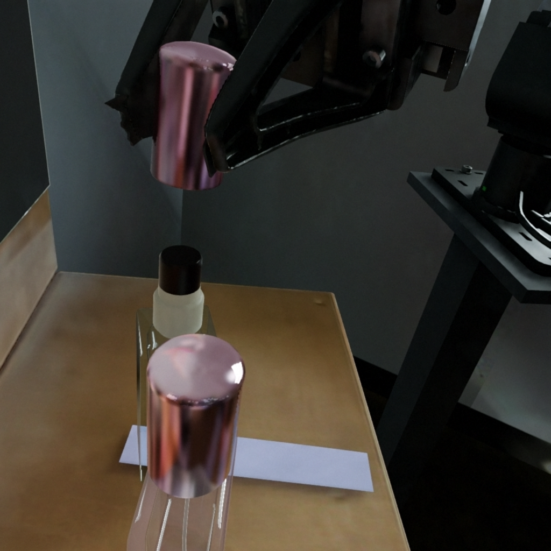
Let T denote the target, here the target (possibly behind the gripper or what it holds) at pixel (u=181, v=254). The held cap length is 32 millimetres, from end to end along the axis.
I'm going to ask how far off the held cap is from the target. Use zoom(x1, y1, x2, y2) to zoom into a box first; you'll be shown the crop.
zoom(30, 40, 340, 350)
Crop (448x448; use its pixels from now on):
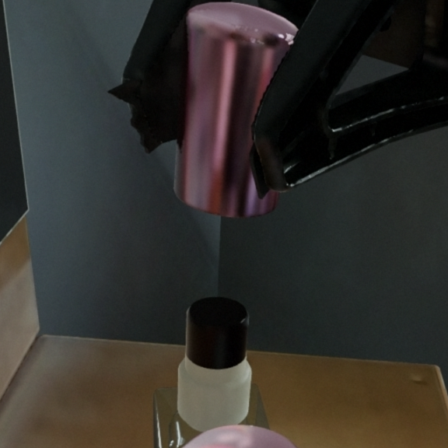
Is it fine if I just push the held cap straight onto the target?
No. Swing the held cap's top 3° to the left, pivoting on its lower end. Then push it straight on.
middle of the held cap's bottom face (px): (226, 195)
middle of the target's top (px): (218, 311)
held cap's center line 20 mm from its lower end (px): (238, 84)
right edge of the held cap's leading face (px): (278, 202)
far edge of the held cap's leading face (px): (227, 177)
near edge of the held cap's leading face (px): (226, 217)
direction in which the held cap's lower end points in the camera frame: [-0.20, 0.82, 0.53]
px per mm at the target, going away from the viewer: 2.5
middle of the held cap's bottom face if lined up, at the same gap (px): (223, 194)
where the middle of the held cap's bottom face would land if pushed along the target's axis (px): (221, 312)
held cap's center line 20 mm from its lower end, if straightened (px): (232, 83)
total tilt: 3°
